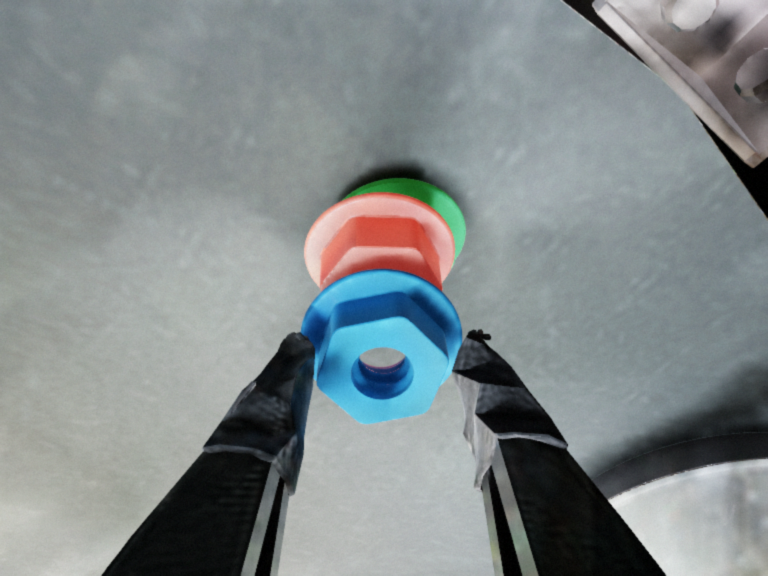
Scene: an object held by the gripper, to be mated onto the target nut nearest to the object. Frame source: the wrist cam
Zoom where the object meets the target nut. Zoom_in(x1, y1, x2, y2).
zoom_in(310, 240, 550, 480)
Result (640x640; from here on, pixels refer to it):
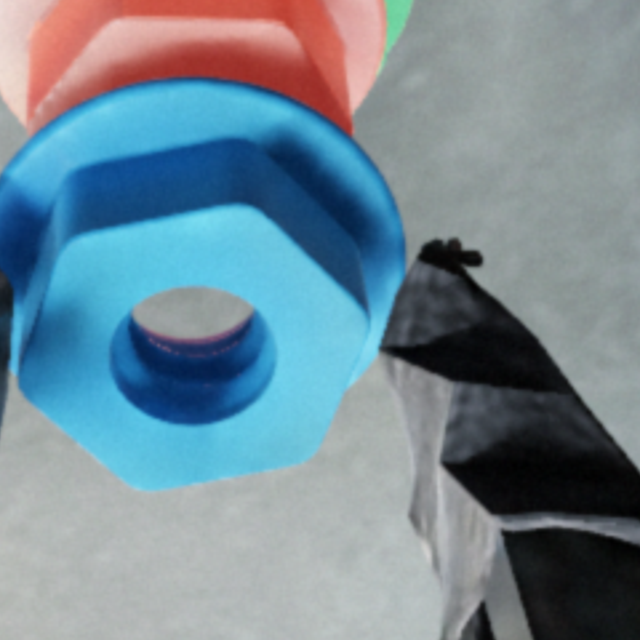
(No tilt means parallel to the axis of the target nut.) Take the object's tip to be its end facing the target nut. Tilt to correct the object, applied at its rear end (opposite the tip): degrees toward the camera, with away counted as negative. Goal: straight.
-16.6°
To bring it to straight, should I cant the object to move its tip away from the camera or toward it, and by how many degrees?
Tip toward the camera, 16.6°
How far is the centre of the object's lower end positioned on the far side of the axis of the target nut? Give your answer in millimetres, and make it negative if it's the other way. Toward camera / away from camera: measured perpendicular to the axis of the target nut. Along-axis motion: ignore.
+5.9
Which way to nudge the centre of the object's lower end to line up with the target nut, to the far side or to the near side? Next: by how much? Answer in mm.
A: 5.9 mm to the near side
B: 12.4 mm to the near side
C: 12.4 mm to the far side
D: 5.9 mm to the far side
A
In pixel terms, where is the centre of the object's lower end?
[189, 264]
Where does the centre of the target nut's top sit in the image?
[191, 135]
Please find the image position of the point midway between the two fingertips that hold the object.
[192, 262]
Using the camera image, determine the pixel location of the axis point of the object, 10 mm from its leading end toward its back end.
[192, 335]
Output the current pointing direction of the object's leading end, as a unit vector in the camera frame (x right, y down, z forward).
[-0.02, -0.47, 0.88]
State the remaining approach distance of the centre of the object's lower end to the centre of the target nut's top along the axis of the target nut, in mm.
8.7 mm
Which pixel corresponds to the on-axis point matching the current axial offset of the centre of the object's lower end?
[195, 214]
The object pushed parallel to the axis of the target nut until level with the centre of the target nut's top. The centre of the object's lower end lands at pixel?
[186, 185]
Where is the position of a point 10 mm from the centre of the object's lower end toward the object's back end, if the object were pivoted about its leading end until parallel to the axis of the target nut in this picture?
[194, 363]
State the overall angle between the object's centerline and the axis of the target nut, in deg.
16.6°
